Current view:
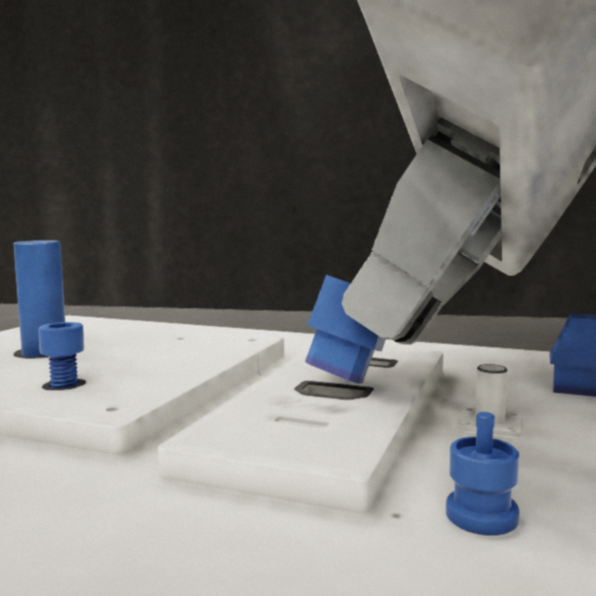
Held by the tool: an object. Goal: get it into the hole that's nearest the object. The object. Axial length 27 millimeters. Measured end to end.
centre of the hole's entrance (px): (332, 390)
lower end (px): (332, 372)
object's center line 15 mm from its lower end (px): (349, 325)
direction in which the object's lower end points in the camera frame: [-0.35, 0.94, -0.01]
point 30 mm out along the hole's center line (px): (332, 291)
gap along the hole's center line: 5.3 mm
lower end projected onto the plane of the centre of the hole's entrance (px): (332, 389)
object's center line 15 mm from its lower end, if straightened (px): (332, 323)
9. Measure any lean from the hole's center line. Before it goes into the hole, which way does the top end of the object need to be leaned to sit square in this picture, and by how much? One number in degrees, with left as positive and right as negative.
20°
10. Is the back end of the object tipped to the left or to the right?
right
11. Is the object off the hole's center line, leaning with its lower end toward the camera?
yes
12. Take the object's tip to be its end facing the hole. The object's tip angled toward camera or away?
toward
